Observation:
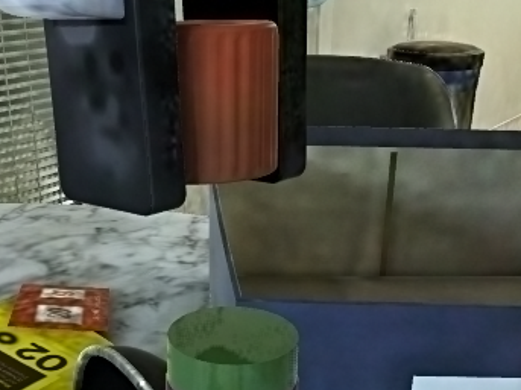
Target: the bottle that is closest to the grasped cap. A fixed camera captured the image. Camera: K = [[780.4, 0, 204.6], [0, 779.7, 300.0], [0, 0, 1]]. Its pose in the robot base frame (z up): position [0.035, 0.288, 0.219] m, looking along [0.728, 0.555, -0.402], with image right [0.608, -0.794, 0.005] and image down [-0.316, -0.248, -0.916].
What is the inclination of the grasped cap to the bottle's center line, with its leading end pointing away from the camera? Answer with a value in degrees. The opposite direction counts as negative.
-3
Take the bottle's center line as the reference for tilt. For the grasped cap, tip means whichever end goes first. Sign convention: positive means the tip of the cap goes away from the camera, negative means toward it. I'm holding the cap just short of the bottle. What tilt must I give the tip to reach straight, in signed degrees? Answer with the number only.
3
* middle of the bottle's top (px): [232, 332]
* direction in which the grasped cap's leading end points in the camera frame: [0.02, 0.94, 0.35]
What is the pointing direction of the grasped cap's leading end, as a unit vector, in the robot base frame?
[-0.03, -0.05, -1.00]
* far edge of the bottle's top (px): [232, 305]
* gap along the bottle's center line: 23.3 mm
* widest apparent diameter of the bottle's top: 131 px
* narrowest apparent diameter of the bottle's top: 58 px
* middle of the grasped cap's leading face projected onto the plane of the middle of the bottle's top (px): [200, 303]
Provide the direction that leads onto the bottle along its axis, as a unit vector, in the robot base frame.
[0.00, 0.00, -1.00]
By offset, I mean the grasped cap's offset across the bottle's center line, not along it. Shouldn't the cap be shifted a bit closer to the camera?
Yes
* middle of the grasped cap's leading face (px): [201, 168]
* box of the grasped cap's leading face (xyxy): [125, 155, 277, 185]
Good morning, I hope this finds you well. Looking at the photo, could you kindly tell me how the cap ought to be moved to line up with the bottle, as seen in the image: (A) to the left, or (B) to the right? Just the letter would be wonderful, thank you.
B
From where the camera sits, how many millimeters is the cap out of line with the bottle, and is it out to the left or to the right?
5.3 mm, to the left
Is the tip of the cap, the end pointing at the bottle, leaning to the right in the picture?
Yes
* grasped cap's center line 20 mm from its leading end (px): [198, 35]
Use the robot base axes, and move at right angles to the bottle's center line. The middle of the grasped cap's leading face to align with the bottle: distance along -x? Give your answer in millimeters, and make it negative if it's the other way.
5.9
